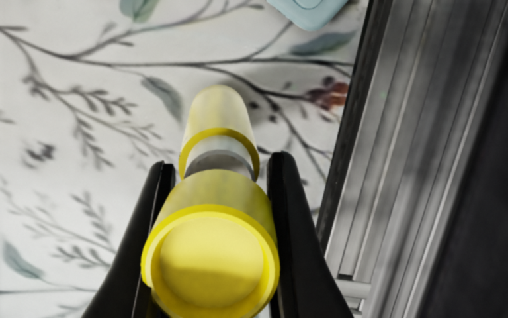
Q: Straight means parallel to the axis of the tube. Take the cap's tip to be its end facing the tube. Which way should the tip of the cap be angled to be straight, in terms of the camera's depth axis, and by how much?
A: Toward the camera, 2.1°

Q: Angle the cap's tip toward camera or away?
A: toward

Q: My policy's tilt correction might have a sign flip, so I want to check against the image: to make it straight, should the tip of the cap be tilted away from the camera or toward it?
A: The tip should be tilted toward the camera.

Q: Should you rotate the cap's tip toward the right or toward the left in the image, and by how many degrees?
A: Toward the left, 3.8°

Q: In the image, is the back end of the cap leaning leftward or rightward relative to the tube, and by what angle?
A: Leftward, 3.8°

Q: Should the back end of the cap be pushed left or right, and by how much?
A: Right, 3.8°
